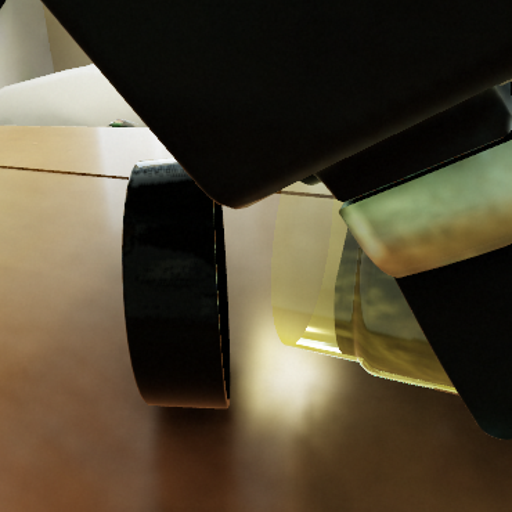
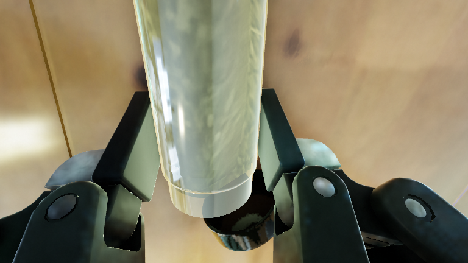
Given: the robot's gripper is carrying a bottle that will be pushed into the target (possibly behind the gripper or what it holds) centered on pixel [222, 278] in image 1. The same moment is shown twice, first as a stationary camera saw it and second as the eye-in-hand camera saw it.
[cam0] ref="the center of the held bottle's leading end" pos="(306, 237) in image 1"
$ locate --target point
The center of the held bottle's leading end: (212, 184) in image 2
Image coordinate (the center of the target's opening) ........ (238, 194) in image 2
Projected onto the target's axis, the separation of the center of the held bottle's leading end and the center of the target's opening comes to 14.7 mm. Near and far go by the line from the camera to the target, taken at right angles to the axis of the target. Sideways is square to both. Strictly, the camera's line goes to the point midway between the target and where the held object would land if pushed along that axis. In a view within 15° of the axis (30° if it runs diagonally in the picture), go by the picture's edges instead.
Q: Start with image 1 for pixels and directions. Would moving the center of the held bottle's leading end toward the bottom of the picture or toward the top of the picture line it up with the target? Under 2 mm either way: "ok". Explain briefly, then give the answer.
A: Leading end at (306, 237), target at (222, 278)
Gap along the axis ≈ 14.7 mm
Pushed straight in, it lands at (222, 241)
Its miss has a component of 37.0 px toward the top of the picture
Scale that way ≈ 5.49 px/mm
Offset = 37.0 / 5.49 = 6.7 mm
Final answer: down

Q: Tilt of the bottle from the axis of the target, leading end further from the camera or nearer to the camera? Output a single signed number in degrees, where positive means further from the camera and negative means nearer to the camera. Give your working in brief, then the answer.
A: If it were straight, the bottle would be seen about 95° from end-on
It's seen about 77° from end-on
Its back end leans 95 - 77 = 18° nearer to the camera, so its leading end points further from the camera
Final answer: +18

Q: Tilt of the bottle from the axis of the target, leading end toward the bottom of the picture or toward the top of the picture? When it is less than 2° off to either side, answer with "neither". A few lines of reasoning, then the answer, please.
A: Leading end at (306, 237)
10 mm back along its center line: (367, 244)
If it were straight, that would be at (367, 234)
The difference has a component of 10.0 px toward the bottom of the picture
At about 5.77 px/mm, that's 10.0 / 5.77 = 1.7 mm
Its back end leans asin(1.7 / 10) = 10° that way, so its leading end points toward the top of the picture
Final answer: up

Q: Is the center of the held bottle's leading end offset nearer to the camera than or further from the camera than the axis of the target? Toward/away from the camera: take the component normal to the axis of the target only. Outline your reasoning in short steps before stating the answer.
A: Image 1: leading end at (306, 237), target at (222, 278)
Image 2: leading end at (212, 184), target at (238, 194)
Let g be the gap along the axis, d the offset away from image 1's camera, and s the offset downward in image 1
s ≈ -6.7 mm
In image 1 it looks 14.9 mm out along the axis: 1.0 g + 0.04 d = 14.9
In image 2 it looks -9.7 mm across the axis (right is positive): -0.8 d + 0.6 s = -9.7
Solving: g = 14.6 mm, d = 7.1 mm
Final answer: further

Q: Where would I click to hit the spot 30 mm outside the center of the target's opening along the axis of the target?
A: (415, 272)

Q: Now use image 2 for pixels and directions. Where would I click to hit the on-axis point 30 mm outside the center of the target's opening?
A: (217, 150)

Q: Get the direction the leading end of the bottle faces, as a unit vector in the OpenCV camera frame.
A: [-0.01, 0.94, 0.35]

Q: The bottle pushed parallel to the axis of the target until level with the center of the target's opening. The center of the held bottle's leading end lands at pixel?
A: (223, 204)
